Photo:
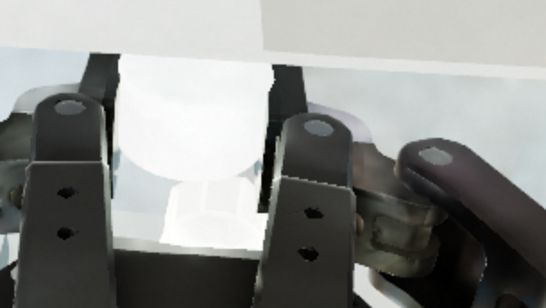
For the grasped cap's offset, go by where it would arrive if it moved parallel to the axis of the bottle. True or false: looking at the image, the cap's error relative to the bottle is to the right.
False
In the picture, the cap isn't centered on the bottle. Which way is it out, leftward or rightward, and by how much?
Leftward, 8.4 mm
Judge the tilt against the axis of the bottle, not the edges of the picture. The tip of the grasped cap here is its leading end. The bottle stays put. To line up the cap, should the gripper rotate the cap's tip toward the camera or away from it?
Rotate the tip 6° away from the camera.
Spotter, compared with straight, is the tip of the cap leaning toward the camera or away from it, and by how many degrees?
Toward the camera, 6°
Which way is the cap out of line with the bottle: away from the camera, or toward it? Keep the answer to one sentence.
It is out of line toward the camera.
